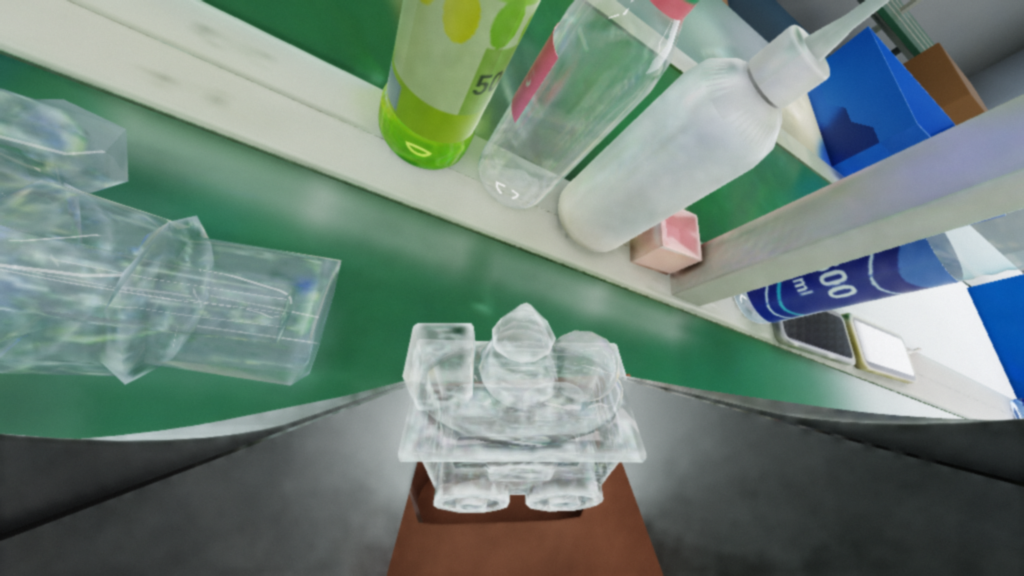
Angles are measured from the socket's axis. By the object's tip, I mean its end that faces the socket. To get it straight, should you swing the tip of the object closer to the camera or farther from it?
closer

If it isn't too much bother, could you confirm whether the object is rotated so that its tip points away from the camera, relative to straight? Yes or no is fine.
Yes

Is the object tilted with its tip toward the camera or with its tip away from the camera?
It's tilted 10° with its tip away from the camera.

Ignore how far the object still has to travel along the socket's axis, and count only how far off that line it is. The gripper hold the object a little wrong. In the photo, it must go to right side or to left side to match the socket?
Left side

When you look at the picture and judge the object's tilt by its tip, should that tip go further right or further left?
The tip should go further right.

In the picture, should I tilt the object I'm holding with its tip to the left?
No

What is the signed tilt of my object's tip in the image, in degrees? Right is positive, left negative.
-2°
